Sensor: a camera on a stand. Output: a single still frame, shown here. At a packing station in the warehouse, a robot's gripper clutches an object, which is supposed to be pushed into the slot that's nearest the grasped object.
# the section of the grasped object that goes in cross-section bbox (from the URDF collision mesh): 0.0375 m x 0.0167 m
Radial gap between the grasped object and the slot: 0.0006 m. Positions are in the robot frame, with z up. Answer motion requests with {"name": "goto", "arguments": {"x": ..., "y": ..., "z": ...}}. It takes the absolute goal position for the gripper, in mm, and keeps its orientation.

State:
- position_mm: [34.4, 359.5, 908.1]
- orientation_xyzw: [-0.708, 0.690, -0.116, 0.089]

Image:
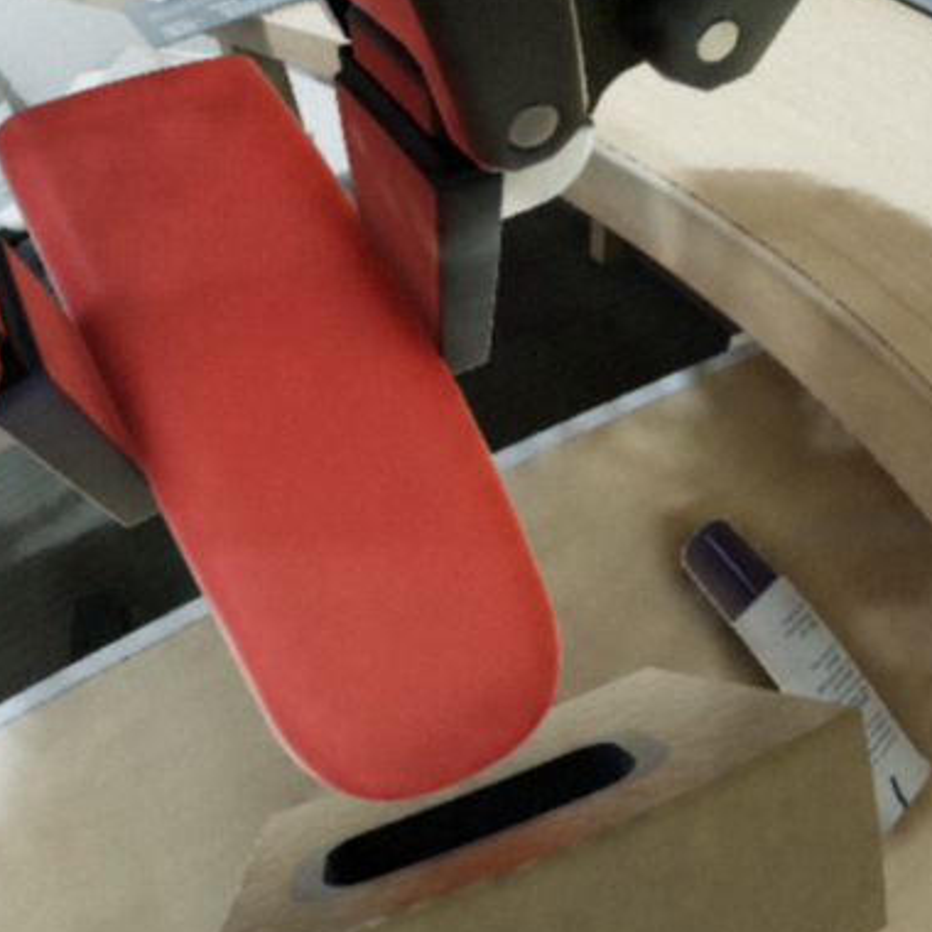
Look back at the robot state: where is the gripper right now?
[34.4, 359.5, 908.1]
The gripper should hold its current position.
{"name": "goto", "arguments": {"x": 34.4, "y": 359.5, "z": 908.1}}
